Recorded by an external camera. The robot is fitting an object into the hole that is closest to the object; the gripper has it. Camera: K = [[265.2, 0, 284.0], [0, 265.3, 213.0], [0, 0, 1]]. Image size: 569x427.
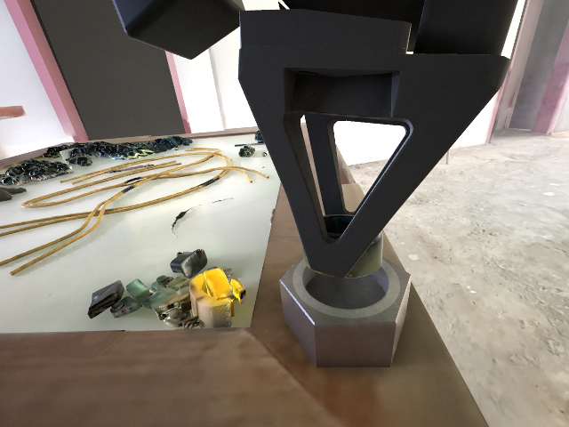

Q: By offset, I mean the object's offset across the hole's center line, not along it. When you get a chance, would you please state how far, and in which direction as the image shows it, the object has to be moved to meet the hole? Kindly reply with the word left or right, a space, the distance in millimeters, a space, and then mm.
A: right 1 mm
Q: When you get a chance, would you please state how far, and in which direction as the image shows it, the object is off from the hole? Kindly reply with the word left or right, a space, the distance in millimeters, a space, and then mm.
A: left 1 mm
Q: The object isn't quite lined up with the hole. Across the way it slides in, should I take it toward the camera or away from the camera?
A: toward
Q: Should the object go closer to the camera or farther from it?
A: Closer
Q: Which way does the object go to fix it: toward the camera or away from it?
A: Toward the camera, 6 mm.
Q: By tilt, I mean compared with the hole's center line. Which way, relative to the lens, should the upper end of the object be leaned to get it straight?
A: Toward the lens
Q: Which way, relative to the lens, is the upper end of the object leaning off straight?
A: Away from the lens
